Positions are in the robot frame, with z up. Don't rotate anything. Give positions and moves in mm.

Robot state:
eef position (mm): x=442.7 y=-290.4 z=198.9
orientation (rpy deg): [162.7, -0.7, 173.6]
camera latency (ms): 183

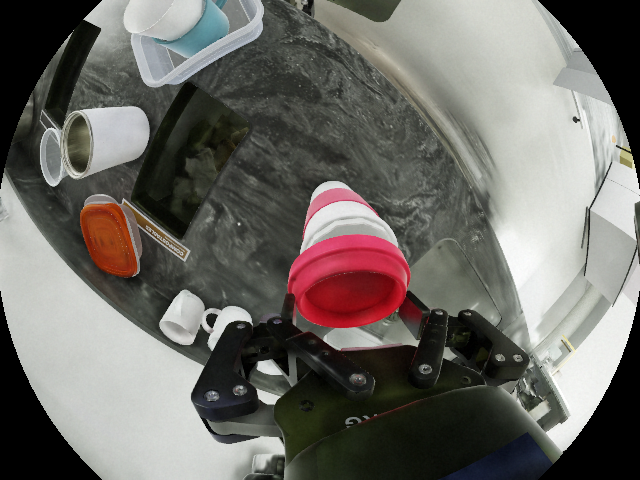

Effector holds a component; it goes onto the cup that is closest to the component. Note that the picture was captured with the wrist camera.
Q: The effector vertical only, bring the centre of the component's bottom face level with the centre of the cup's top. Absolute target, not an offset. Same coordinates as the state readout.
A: x=442.7 y=-290.4 z=177.2
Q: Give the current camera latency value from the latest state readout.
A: 183 ms
